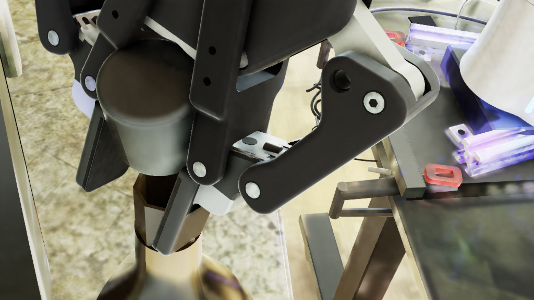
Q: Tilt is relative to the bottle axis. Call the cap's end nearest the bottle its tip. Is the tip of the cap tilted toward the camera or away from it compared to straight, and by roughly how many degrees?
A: Away from the camera, 11.7°
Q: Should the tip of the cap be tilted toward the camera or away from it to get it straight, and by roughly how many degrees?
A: Toward the camera, 11.7°
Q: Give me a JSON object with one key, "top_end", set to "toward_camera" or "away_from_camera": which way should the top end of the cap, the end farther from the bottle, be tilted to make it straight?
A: {"top_end": "away_from_camera"}
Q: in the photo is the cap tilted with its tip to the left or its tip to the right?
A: right
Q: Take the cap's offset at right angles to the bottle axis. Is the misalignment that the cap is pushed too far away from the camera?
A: No
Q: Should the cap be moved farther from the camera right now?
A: Yes
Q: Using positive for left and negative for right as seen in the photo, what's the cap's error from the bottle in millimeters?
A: +1.8 mm
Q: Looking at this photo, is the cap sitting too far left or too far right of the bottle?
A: It's sitting too far left.
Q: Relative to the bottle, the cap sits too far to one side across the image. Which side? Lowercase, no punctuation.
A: left
